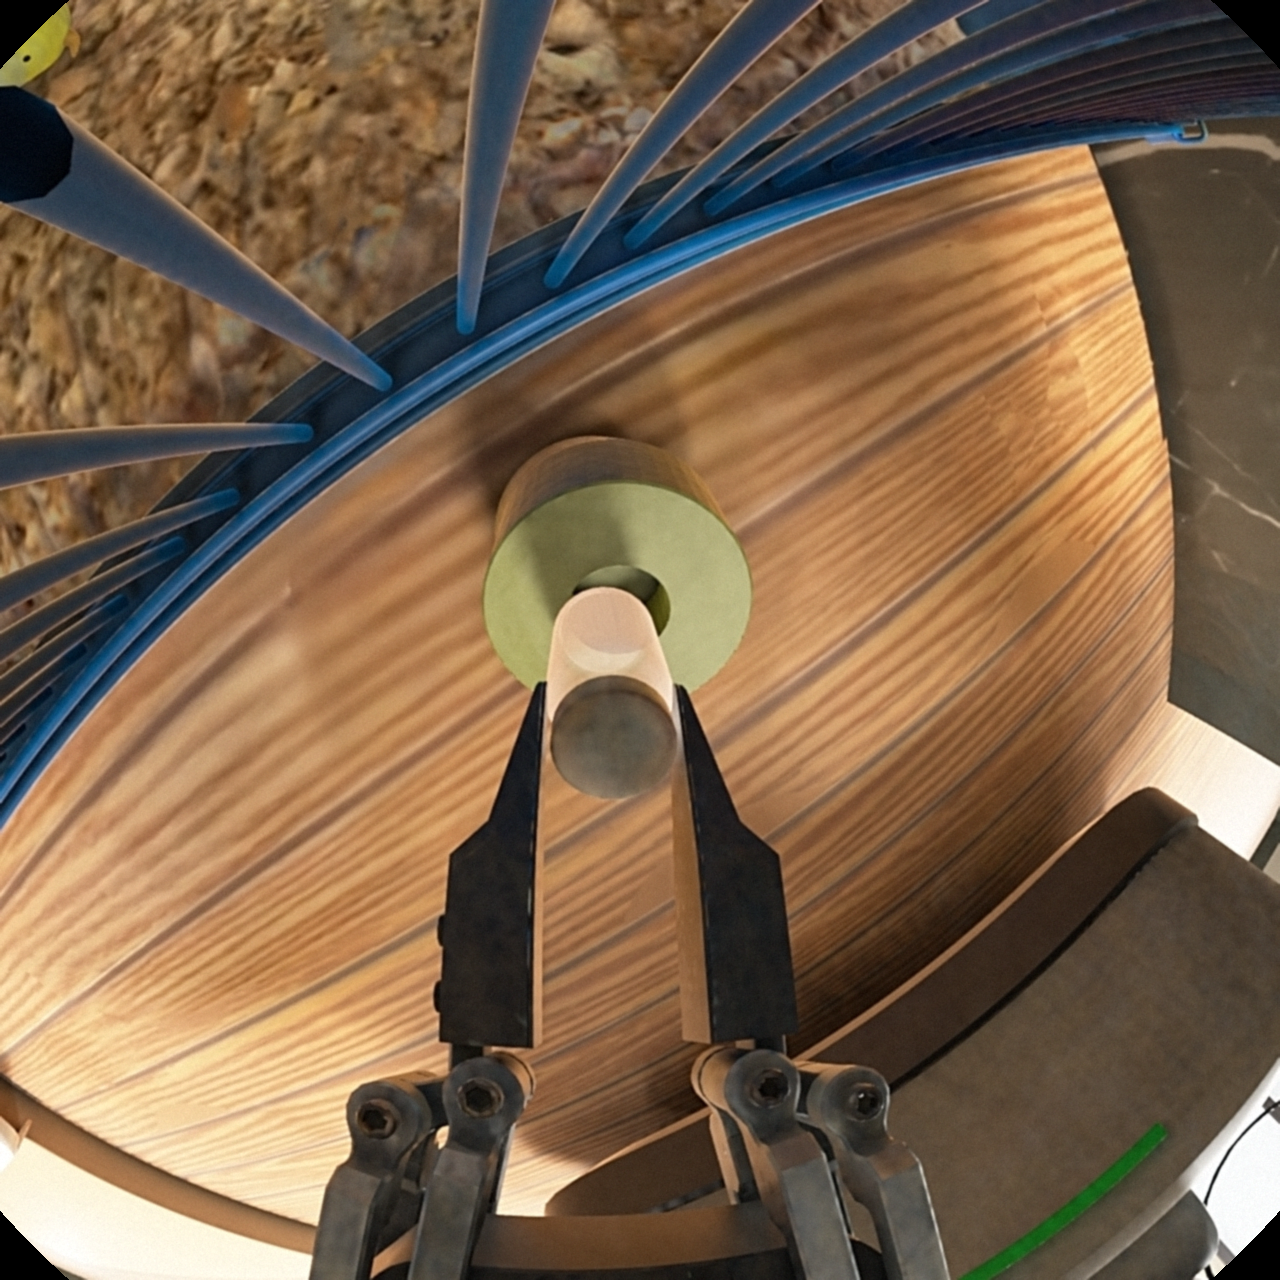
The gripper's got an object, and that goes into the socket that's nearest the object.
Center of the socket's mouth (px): (619, 611)
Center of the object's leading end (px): (603, 633)
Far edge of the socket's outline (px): (622, 654)
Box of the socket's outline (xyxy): [567, 565, 670, 654]
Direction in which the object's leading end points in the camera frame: [-0.09, -0.35, 0.93]
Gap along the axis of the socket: 5.6 mm
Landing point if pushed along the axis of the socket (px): (602, 620)
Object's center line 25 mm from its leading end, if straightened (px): (608, 703)
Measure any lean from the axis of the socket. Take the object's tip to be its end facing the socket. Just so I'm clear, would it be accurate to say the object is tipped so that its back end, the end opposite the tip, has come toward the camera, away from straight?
Yes
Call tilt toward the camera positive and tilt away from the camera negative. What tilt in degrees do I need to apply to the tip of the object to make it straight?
+14°
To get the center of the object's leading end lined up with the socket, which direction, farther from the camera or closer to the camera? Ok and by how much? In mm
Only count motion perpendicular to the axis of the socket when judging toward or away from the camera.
1.9 mm closer
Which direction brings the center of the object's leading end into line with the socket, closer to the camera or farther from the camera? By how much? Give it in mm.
1.9 mm closer
